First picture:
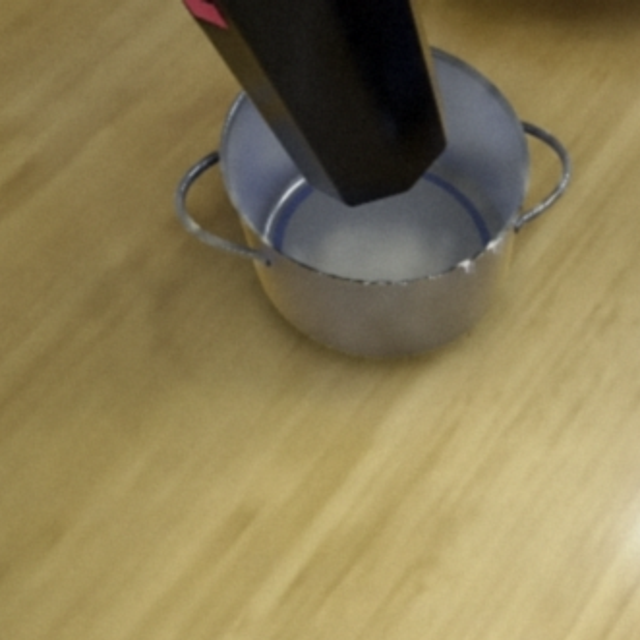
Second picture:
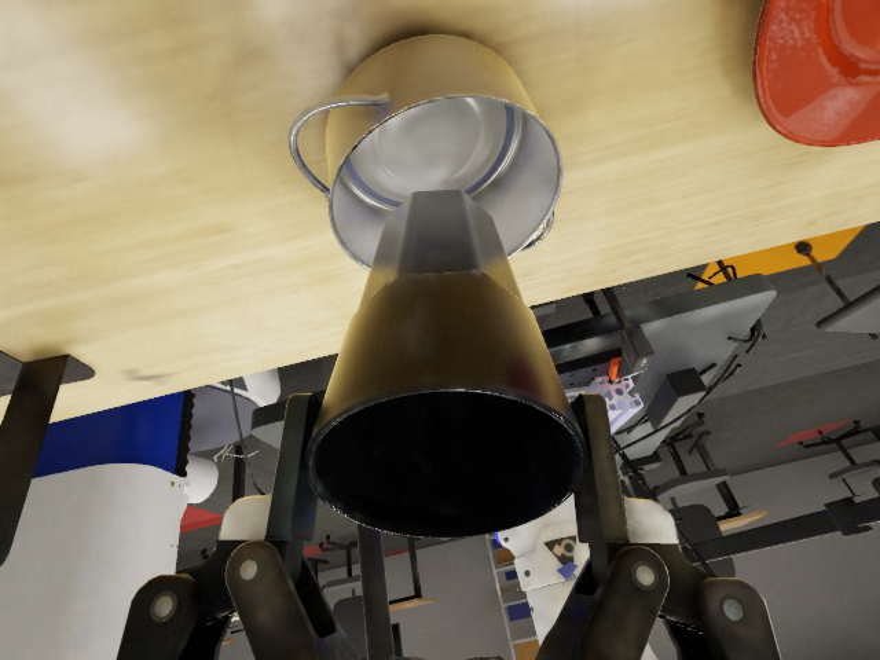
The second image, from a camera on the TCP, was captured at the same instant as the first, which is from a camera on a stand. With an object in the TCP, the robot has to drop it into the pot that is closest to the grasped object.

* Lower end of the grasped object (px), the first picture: (376, 146)
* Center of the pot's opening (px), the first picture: (378, 152)
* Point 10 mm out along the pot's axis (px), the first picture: (376, 130)
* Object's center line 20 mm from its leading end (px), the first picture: (354, 95)
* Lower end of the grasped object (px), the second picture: (439, 239)
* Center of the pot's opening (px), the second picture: (448, 209)
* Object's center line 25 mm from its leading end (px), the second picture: (440, 267)
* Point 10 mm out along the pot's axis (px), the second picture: (452, 223)
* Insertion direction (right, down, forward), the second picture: [-0.20, -0.83, 0.52]
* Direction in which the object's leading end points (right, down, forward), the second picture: [-0.02, -0.66, 0.75]
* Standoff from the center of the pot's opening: 12 mm
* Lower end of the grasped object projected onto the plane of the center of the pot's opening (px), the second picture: (434, 221)
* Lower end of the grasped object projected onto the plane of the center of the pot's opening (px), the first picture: (378, 173)

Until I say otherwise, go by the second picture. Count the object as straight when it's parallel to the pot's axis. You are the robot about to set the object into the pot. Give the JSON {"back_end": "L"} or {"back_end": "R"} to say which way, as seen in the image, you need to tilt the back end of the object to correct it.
{"back_end": "R"}

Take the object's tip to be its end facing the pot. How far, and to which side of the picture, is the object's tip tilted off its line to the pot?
6° to the right

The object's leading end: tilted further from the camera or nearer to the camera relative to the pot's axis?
Further

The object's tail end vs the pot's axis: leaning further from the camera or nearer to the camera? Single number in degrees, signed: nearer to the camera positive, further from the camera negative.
18

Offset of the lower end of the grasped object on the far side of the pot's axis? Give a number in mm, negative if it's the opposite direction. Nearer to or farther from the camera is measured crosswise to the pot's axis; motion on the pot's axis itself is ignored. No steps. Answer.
5

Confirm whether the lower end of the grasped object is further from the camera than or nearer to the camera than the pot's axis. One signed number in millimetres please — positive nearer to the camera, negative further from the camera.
-5
